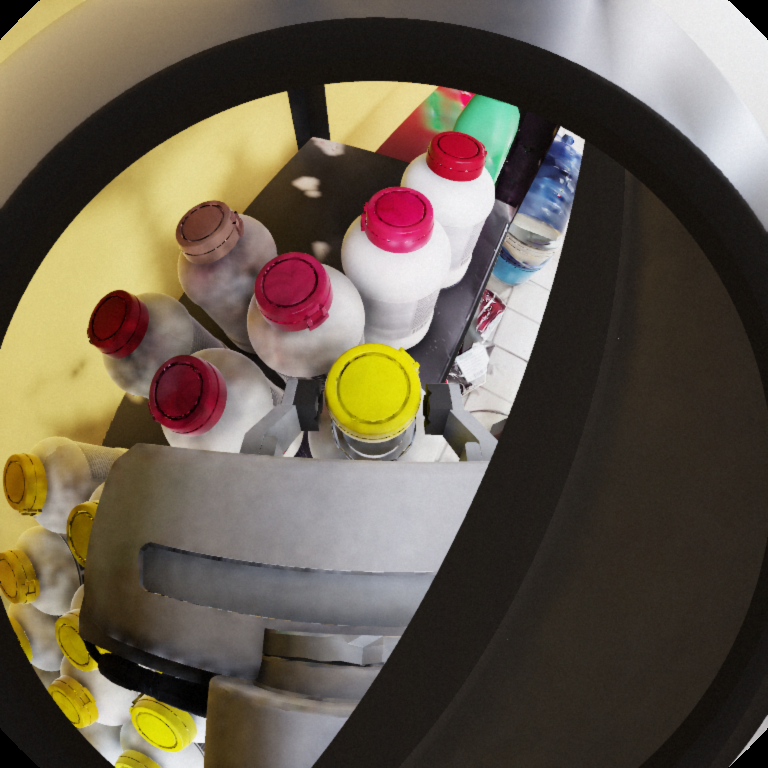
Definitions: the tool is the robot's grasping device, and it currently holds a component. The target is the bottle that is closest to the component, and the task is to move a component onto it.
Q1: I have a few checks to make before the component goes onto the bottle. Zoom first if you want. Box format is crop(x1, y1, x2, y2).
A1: crop(260, 270, 480, 490)
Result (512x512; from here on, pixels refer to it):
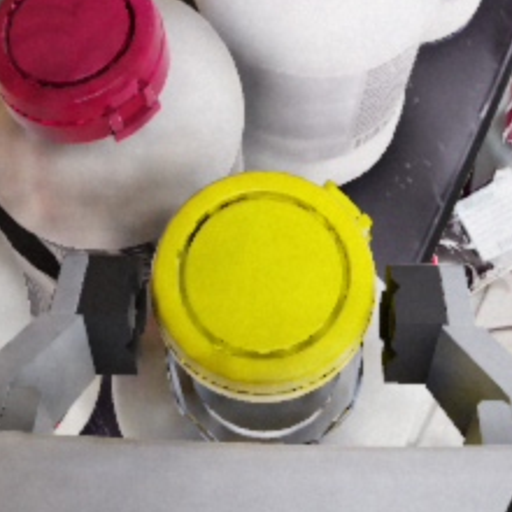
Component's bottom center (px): [267, 289]
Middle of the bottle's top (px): [265, 354]
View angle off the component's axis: 12.3°
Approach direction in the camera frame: [-0.02, 0.25, 0.97]
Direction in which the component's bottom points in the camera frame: [-0.03, 0.24, 0.97]

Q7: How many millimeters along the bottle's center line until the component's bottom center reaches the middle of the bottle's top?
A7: Unclear from nearly end-on: about 0 to 4 mm. A look from the side would settle it.
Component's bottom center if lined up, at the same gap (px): [264, 353]
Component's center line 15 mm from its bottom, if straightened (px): [266, 271]
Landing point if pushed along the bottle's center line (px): [267, 291]

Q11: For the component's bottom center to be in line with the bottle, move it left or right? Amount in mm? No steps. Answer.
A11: Left, 0.3 mm

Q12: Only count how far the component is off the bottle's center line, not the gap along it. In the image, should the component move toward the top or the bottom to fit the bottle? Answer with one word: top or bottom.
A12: bottom

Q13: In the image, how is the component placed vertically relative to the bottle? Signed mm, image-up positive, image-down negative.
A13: +13.0 mm
